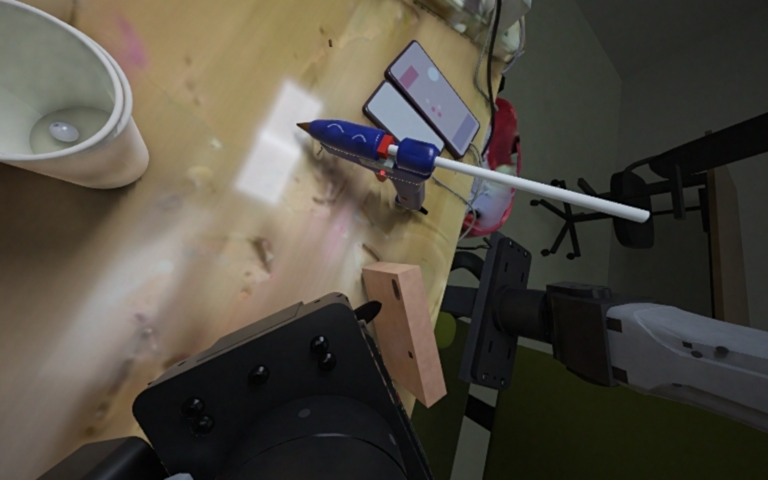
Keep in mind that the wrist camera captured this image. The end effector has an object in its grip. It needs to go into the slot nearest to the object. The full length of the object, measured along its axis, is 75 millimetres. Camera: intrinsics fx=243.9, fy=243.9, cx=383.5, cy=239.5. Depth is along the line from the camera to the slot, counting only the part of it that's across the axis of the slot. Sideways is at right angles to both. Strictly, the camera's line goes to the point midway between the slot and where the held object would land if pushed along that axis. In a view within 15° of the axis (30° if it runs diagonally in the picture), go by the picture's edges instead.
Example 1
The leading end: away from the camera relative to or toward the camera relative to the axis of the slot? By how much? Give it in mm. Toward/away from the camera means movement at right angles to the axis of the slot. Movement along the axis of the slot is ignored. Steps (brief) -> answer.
Leading end at (380,303), slot at (395,289)
Gap along the axis ≈ 13.5 mm
Pushed straight in, it lands at (393,297)
Its miss has a component of 5.2 px away from the camera
Scale that way ≈ 0.56 px/mm
Offset = 5.2 / 0.56 = 9.3 mm
Answer: away, 9.3 mm
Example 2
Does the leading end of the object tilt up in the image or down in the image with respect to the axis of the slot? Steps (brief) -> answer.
Leading end at (380,303)
20 mm back along its center line: (360,316)
If it were straight, that would be at (359,312)
The difference has a component of 4.2 px down in the image
At about 1.31 px/mm, that's 4.2 / 1.31 = 3.2 mm
Its rear end leans asin(3.2 / 20) = 9° that way, so its leading end points up in the image
Answer: up
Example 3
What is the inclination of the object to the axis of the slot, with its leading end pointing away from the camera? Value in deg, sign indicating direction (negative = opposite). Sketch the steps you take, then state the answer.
If it were straight, the object would be seen about 66° from end-on
It's seen about 66° from end-on
Its rear end leans 66 - 66 = 0°
Answer: 0
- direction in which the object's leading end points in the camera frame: [0.76, -0.37, 0.53]
